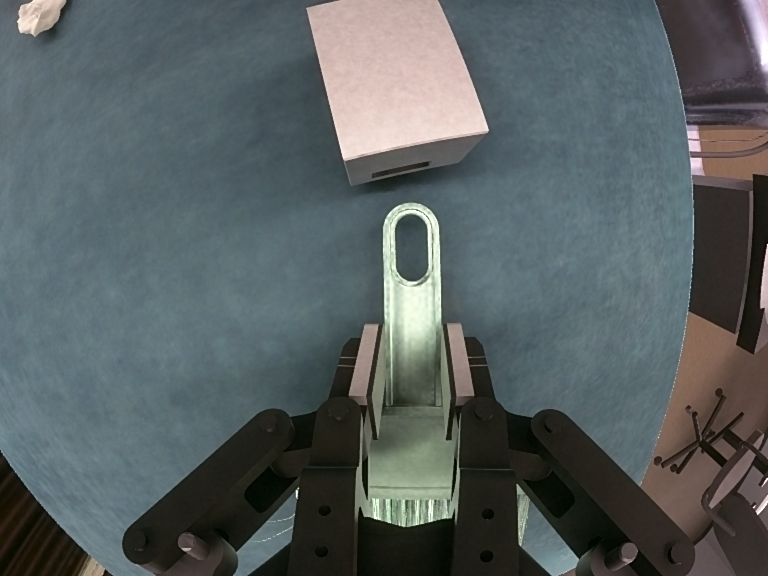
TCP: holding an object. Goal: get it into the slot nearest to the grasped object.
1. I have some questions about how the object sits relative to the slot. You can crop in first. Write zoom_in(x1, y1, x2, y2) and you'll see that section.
zoom_in(260, 120, 520, 380)
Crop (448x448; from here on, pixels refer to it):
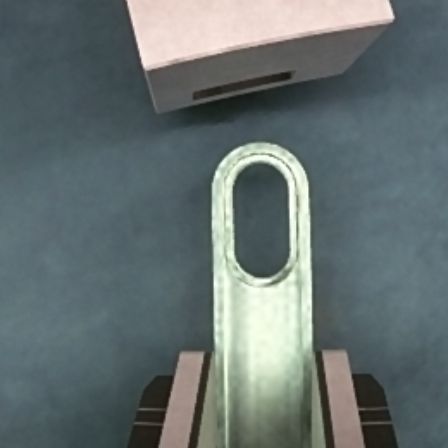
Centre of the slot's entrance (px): (243, 85)
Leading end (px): (258, 143)
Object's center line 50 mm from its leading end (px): (263, 372)
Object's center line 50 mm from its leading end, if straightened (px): (312, 366)
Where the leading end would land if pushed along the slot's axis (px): (244, 88)
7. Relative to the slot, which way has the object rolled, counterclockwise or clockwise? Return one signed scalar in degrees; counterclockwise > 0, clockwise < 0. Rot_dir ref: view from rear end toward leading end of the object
+8
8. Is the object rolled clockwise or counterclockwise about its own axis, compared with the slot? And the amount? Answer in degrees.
Counterclockwise, 8°
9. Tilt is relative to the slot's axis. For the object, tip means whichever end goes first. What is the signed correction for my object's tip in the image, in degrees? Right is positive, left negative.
-13°
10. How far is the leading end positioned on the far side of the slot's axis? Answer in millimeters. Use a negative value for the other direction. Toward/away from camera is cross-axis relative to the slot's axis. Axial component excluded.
+4
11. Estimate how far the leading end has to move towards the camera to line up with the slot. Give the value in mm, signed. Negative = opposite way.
+4
